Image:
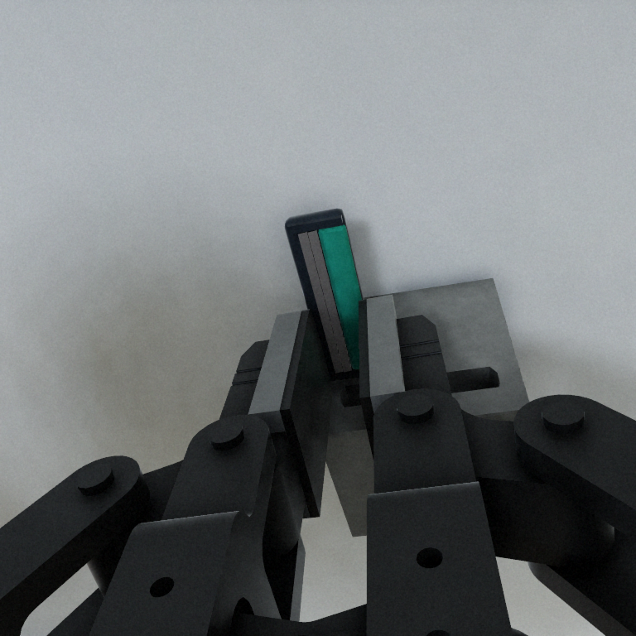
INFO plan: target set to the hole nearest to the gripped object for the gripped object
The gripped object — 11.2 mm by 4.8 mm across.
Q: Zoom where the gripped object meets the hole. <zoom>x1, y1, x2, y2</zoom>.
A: <zoom>220, 190, 480, 450</zoom>
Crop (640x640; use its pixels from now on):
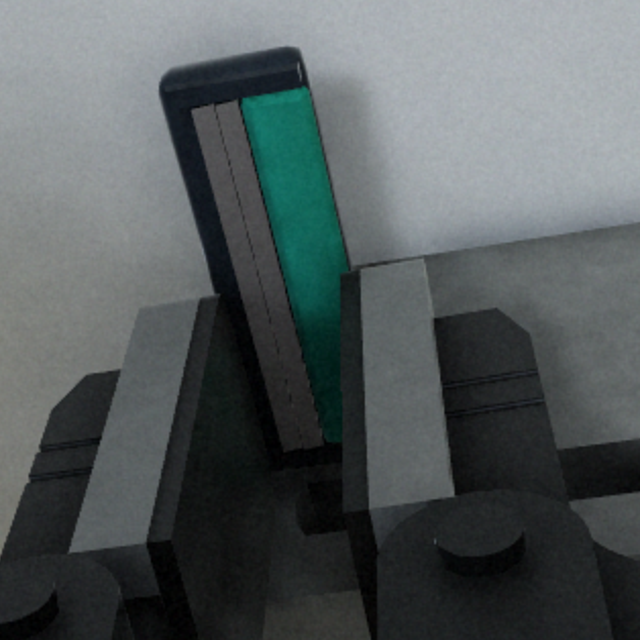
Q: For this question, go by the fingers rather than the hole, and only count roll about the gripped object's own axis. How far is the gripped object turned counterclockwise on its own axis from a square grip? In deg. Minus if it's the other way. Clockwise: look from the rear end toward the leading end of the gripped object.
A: -1
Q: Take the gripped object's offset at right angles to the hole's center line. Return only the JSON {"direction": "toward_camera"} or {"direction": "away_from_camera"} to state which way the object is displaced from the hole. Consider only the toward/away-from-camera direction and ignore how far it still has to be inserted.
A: {"direction": "away_from_camera"}
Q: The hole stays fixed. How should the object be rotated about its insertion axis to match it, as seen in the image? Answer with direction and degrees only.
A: counterclockwise 2 degrees
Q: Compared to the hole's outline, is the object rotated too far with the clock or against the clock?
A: with
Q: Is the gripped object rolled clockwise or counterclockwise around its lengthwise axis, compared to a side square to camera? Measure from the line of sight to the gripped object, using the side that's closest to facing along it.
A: clockwise
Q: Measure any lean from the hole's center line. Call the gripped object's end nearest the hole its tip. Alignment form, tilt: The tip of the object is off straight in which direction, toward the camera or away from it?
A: The tip is off straight by 10° toward the camera.
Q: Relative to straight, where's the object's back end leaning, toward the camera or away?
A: It's leaning away from the camera.
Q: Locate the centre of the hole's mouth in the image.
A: [362, 501]
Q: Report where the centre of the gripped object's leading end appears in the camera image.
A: [325, 449]
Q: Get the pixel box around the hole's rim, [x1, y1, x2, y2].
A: [294, 469, 432, 534]
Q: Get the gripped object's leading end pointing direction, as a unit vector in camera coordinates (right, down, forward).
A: [0.22, 0.79, 0.58]
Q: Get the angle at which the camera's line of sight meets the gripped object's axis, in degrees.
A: 49 degrees
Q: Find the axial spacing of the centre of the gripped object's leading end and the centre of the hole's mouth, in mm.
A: 4.2 mm
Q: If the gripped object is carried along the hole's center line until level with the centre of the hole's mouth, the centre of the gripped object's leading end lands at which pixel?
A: [333, 478]
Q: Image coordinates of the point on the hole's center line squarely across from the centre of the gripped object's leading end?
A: [355, 472]
